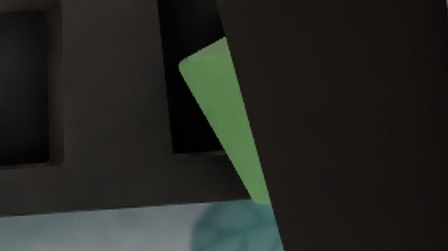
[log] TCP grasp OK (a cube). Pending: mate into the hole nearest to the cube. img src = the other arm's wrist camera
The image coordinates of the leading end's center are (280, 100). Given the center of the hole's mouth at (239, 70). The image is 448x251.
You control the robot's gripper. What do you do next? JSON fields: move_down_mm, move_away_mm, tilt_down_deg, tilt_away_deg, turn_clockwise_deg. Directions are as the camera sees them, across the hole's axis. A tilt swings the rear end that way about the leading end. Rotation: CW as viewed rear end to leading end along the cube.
{"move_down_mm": -7.8, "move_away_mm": -6.3, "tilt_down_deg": 2, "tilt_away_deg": -4, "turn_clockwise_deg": 24}

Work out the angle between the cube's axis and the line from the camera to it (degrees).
26.2°

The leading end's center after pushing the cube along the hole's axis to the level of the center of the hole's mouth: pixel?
(267, 101)
